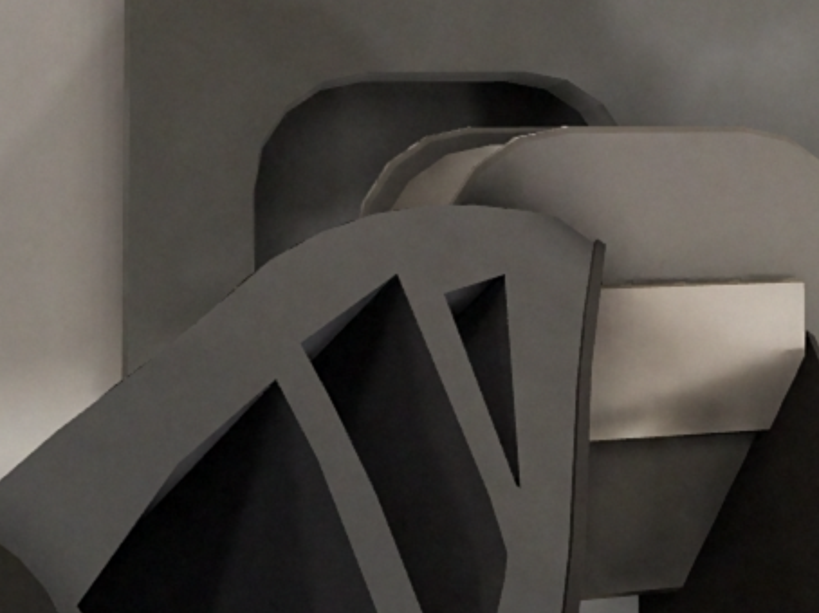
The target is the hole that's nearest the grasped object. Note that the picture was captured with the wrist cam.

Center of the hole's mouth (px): (448, 264)
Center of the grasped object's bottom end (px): (544, 324)
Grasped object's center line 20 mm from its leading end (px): (660, 359)
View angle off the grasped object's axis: 21°
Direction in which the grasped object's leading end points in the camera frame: [-0.33, 0.05, 0.94]
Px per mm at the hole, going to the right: 12.2
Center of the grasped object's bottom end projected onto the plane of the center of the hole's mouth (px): (500, 304)
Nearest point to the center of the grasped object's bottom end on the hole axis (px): (481, 276)

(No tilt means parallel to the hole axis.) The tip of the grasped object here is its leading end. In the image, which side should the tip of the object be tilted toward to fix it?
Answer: Right

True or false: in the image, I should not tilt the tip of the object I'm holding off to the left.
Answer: True

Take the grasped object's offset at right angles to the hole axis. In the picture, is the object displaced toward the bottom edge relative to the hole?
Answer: Yes

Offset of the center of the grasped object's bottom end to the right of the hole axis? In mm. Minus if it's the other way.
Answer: 4

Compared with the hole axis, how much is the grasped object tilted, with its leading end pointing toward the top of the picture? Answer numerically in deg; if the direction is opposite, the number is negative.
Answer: 2

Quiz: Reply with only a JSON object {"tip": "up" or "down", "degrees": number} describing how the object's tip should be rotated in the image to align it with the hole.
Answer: {"tip": "down", "degrees": 2}
